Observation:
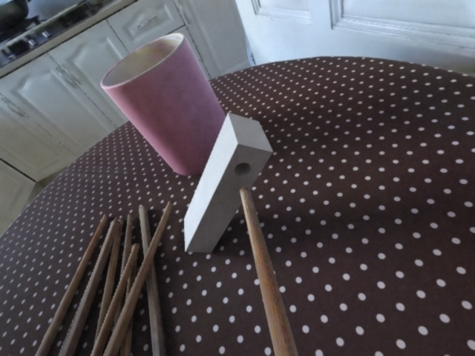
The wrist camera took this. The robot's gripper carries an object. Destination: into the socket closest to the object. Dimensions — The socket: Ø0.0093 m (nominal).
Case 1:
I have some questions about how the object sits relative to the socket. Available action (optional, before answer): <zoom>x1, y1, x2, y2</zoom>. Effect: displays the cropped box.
<zoom>180, 140, 300, 260</zoom>
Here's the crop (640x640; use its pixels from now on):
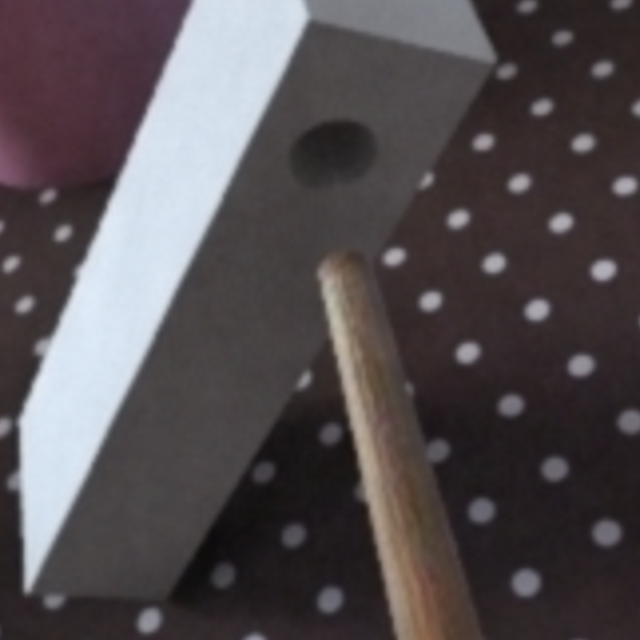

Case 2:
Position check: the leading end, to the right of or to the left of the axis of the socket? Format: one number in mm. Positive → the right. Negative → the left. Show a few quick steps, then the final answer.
Leading end at (344, 265), socket at (333, 155)
Gap along the axis ≈ 16.3 mm
Pushed straight in, it lands at (310, 148)
Its miss has a component of 20.2 px to the left
Scale that way ≈ 9.92 px/mm
Offset = 20.2 / 9.92 = 2.0 mm
So: -2.0

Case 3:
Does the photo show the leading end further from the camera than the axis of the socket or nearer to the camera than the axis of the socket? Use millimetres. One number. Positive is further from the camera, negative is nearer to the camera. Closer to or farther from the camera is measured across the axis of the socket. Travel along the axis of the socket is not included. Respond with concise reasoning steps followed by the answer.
Leading end at (344, 265), socket at (333, 155)
Gap along the axis ≈ 16.3 mm
Pushed straight in, it lands at (310, 148)
Its miss has a component of 13.1 px nearer to the camera
Scale that way ≈ 7.17 px/mm
Offset = 13.1 / 7.17 = 1.8 mm
So: -1.8

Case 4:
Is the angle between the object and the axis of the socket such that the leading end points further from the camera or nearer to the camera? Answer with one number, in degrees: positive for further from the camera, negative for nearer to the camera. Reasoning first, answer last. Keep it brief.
Leading end at (344, 265)
30 mm back along its center line: (419, 554)
If it were straight, that would be at (427, 553)
The difference has a component of 1.5 px nearer to the camera
At about 6.57 px/mm, that's 1.5 / 6.57 = 0.2 mm
Its back end leans asin(0.2 / 30) = 0° that way
So: 0

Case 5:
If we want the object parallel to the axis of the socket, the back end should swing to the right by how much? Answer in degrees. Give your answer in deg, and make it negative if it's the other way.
1
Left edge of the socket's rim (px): (289, 168)
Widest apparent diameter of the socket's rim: 91 px
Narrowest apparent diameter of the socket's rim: 66 px
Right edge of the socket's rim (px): (378, 142)
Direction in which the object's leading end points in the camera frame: [-0.17, -0.69, 0.71]
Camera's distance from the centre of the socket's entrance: 12.9 cm
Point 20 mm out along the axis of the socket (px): (378, 301)
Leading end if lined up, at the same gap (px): (369, 271)
